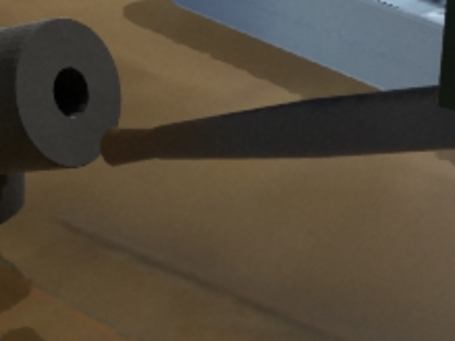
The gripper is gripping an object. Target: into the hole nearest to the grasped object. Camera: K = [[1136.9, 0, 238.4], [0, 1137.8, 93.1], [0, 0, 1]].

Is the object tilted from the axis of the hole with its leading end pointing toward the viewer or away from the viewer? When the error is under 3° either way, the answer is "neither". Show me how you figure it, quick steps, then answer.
Leading end at [113, 147]
30 mm back along its center line: [303, 130]
If it were straight, that would be at [301, 129]
The difference has a component of 1.6 px away from the viewer
At about 4.57 px/mm, that's 1.6 / 4.57 = 0.4 mm
Its back end leans asin(0.4 / 30) = 1° that way, so its leading end points toward the viewer
Answer: neither
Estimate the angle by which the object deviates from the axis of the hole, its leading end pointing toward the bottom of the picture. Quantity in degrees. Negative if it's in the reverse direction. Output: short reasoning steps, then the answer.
Leading end at [113, 147]
30 mm back along its center line: [303, 130]
If it were straight, that would be at [301, 129]
The difference has a component of 1.3 px toward the bottom of the picture
At about 8.45 px/mm, that's 1.3 / 8.45 = 0.2 mm
Its back end leans asin(0.2 / 30) = 0° that way
Answer: 0
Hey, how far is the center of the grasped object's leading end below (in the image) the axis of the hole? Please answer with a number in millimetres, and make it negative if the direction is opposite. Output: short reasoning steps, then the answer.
Leading end at [113, 147], hole at [71, 92]
Gap along the axis ≈ 6.4 mm
Pushed straight in, it lands at [78, 150]
Its miss has a component of 58.6 px toward the bottom of the picture
Scale that way ≈ 7.31 px/mm
Offset = 58.6 / 7.31 = 8.0 mm
Answer: 8.0
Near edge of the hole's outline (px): [52, 93]
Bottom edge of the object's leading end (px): [115, 166]
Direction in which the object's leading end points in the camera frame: [-0.81, 0.09, 0.57]
